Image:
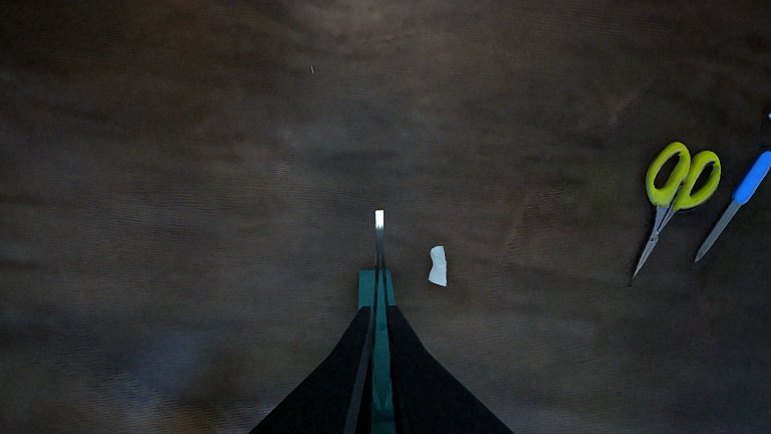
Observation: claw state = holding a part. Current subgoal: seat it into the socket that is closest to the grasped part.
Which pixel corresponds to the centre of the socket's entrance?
x=387, y=412
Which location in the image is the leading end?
x=382, y=406
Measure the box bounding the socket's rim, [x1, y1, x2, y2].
[374, 402, 400, 422]
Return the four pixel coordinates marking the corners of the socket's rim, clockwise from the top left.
x=374, y=403, x=398, y=402, x=400, y=421, x=374, y=422
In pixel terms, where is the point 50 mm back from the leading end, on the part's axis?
x=380, y=301
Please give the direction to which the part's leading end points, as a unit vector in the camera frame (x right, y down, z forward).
[0.01, 0.91, 0.42]
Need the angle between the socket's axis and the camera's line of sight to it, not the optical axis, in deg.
41 deg
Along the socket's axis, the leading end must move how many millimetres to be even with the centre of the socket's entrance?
7.5 mm
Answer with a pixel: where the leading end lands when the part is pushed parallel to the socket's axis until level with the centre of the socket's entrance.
x=382, y=421
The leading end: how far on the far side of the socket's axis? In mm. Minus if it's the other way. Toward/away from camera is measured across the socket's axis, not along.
-4.1
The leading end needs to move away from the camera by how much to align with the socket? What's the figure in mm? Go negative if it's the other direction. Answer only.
4.1
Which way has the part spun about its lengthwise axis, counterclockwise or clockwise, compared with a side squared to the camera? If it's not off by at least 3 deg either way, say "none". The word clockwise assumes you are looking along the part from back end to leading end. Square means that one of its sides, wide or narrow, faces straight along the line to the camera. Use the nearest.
none
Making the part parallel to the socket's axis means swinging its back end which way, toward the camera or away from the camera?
Away
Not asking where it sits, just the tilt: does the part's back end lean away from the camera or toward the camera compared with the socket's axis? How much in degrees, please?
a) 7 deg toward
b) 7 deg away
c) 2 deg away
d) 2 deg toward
a
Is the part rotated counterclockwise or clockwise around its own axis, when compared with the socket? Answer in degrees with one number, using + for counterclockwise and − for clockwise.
-2
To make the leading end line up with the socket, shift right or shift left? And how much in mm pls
Right, 1.7 mm
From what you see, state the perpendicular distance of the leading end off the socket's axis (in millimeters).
4.5 mm
